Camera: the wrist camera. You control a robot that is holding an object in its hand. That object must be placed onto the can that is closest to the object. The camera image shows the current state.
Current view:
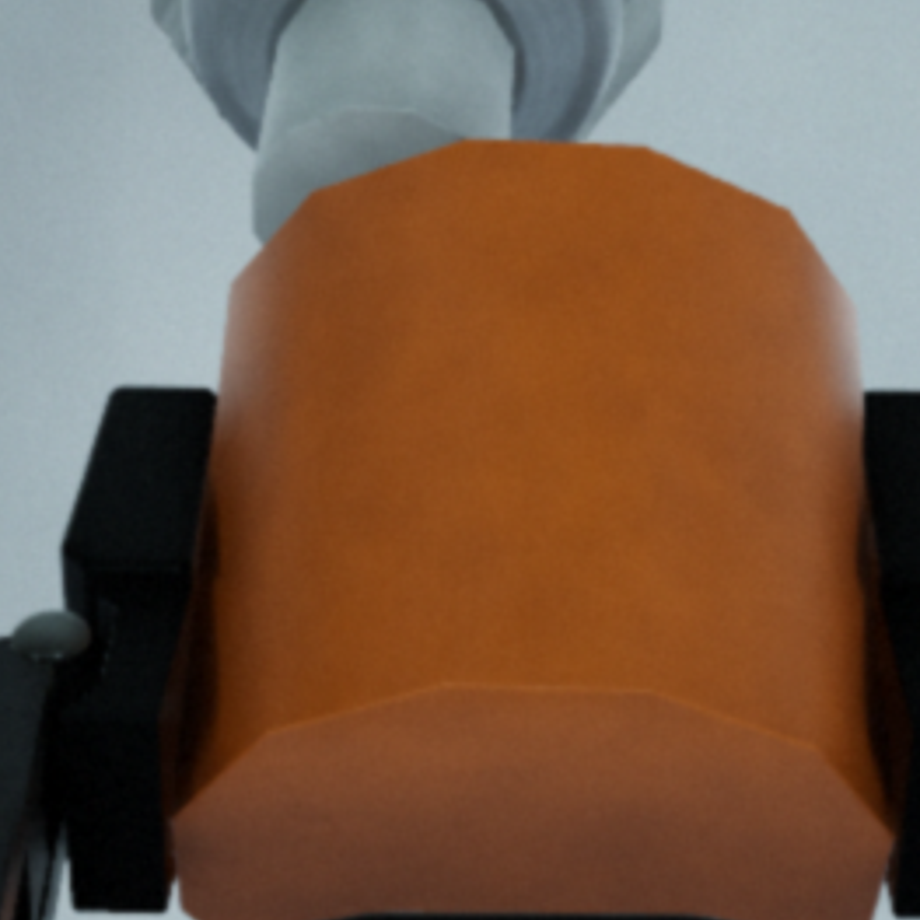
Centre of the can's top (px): (377, 214)
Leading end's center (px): (541, 343)
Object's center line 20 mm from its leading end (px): (536, 591)
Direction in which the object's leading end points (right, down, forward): [0.00, -0.74, 0.68]
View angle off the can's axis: 35°
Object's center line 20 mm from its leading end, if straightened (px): (533, 539)
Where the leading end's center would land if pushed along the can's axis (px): (546, 239)
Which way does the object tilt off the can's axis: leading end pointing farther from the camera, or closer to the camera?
Closer
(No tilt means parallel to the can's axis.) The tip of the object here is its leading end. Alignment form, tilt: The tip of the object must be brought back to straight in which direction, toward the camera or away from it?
The tip must be brought back 14° away from the camera.
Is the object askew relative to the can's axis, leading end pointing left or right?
Left
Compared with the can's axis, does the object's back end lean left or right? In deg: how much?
2° right
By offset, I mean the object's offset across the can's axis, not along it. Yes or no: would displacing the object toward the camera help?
Yes
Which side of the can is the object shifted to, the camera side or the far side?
The far side, 1.0 mm.
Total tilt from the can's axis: 14°
